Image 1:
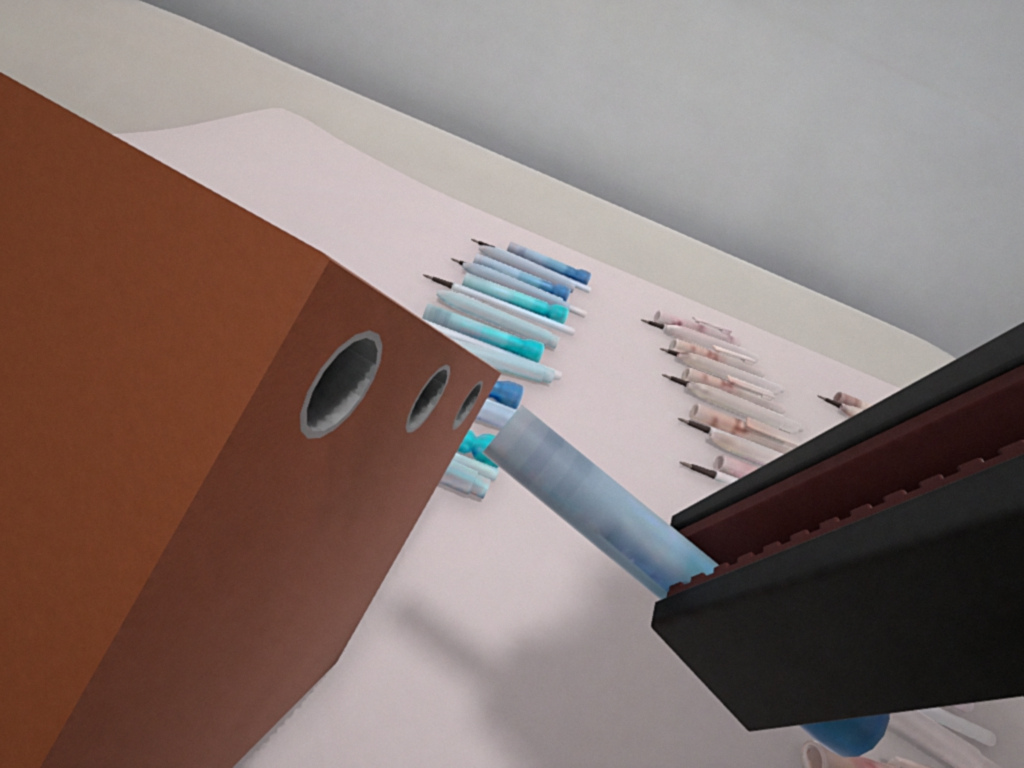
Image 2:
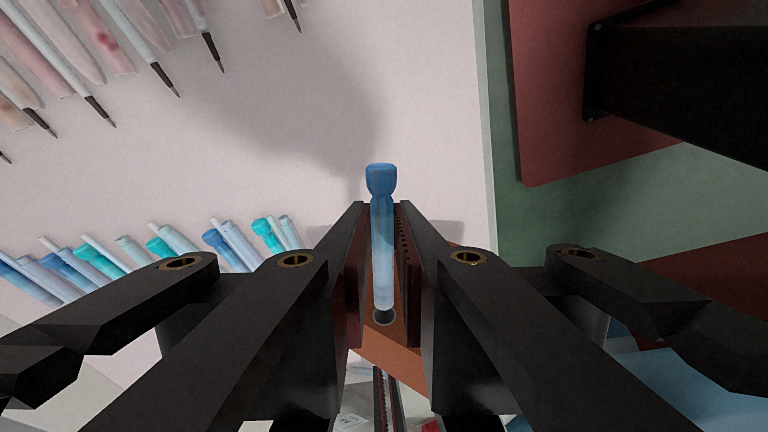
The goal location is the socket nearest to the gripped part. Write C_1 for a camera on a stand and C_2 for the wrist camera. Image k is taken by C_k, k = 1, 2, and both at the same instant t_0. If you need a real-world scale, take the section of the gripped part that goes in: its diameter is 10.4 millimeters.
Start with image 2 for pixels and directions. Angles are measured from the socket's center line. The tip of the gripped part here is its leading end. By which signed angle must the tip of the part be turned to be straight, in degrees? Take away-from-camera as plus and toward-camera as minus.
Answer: +11°

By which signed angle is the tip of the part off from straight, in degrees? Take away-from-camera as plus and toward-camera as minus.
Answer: -11°

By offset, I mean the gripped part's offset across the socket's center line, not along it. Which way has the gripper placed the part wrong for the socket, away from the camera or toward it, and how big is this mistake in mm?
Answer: Toward the camera, 2.6 mm.

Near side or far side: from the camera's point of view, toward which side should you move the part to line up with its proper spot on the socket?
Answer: Far side

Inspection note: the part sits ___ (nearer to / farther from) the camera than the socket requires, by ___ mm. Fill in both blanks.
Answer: Nearer to, 2.6 mm
